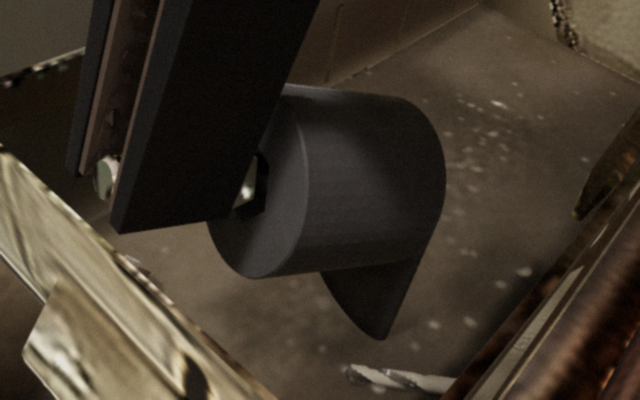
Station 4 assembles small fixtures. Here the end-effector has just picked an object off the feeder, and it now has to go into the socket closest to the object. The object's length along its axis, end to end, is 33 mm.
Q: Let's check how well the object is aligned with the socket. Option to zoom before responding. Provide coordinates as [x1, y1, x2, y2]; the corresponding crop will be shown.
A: [20, 0, 340, 320]
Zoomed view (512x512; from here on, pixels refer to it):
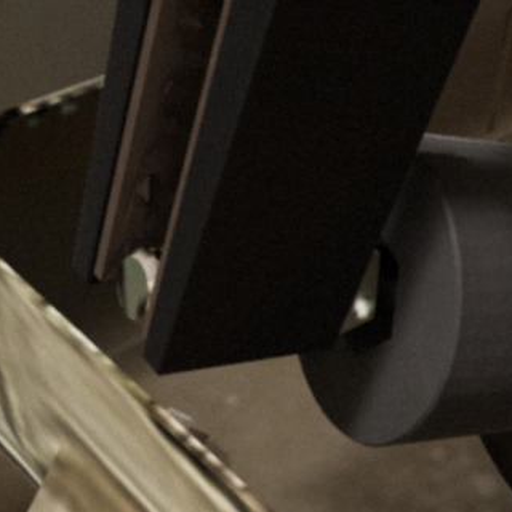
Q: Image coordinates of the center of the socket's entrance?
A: (362, 288)
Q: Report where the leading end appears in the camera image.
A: (345, 274)
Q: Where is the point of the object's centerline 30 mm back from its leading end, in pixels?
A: (157, 286)
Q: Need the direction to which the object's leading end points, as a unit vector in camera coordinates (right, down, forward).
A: [0.67, -0.08, 0.73]
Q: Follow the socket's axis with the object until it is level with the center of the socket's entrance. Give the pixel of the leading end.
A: (353, 274)
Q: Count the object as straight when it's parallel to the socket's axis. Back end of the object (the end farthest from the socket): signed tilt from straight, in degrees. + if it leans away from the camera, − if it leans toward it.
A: -9°
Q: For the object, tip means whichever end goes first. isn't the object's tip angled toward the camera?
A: no
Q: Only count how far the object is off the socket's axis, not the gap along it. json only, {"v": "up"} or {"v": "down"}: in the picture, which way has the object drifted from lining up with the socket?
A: {"v": "up"}
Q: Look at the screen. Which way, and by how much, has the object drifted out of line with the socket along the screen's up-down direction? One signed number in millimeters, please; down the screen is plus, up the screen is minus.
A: -2.0 mm
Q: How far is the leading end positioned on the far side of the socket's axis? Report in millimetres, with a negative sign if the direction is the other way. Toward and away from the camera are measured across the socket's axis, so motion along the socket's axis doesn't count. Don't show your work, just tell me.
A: +2.6
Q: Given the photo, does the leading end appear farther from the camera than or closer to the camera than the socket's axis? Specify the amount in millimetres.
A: farther, 2.6 mm
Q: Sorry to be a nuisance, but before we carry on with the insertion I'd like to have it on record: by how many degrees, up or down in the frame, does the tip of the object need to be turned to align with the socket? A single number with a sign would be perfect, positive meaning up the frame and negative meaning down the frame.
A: -3°
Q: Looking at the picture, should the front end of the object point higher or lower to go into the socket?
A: lower
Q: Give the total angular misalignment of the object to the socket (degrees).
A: 10°
